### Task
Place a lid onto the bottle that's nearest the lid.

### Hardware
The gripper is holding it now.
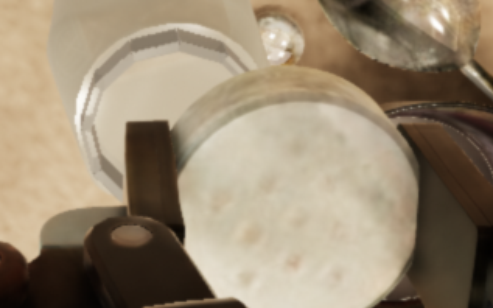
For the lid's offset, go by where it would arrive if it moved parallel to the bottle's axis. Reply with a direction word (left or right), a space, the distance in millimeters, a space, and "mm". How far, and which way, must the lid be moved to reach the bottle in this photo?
left 14.6 mm

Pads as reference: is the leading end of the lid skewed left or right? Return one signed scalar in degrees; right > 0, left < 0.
0

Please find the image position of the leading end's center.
(276, 180)

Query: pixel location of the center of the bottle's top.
(175, 132)

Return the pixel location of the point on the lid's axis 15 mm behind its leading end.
(293, 219)

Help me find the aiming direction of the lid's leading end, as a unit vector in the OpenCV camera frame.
[-0.01, -0.30, 0.95]

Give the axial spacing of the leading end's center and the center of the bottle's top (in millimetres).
23.2 mm

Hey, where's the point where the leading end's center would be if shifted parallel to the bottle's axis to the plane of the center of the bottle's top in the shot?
(256, 130)

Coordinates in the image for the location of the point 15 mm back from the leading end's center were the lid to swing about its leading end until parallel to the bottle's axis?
(292, 219)
